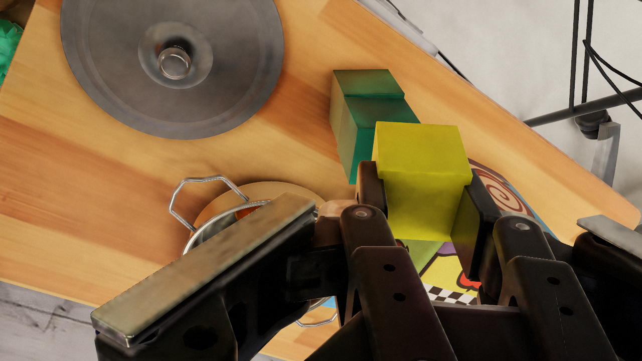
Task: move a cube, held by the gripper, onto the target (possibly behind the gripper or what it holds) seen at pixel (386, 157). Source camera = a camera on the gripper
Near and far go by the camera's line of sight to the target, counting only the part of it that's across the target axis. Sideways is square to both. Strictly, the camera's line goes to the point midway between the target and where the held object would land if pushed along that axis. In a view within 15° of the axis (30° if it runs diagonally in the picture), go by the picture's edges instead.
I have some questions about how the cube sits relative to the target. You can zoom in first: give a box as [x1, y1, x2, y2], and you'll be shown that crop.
[280, 20, 530, 270]
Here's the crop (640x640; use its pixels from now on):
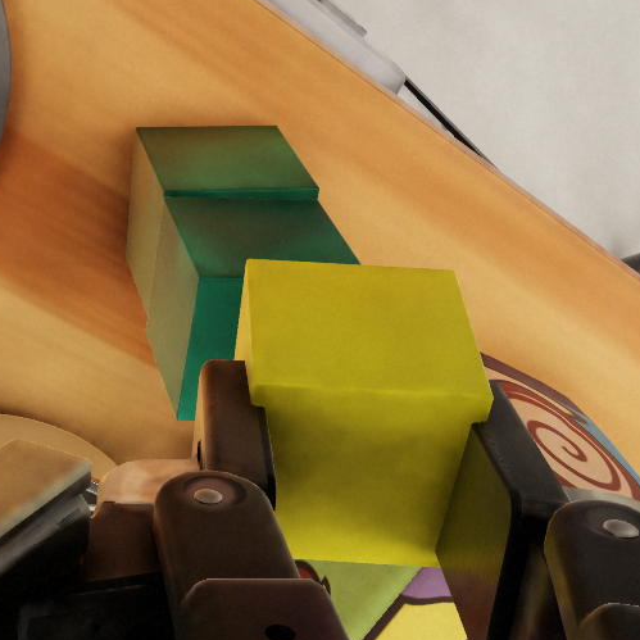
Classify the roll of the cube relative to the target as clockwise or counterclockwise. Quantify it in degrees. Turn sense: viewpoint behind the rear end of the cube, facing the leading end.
4° counterclockwise
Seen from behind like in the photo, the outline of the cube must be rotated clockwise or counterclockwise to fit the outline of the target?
clockwise
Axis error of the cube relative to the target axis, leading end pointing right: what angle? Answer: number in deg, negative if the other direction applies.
12
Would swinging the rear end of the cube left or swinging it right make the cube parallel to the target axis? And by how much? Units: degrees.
12° right
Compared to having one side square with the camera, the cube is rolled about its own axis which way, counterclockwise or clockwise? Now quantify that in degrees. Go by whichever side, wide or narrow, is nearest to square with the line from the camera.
15° clockwise
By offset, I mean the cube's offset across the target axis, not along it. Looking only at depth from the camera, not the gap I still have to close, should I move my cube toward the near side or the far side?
Toward the far side.
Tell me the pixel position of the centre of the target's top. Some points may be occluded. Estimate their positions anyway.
(271,352)
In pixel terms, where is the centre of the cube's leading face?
(334,350)
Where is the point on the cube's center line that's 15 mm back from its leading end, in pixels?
(344,415)
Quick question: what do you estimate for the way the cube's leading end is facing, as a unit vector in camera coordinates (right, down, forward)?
[0.06, -0.63, 0.77]
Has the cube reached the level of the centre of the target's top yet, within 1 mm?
no
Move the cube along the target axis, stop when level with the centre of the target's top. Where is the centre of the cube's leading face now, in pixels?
(287,266)
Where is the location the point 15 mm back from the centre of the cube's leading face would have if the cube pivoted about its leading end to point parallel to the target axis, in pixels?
(369,409)
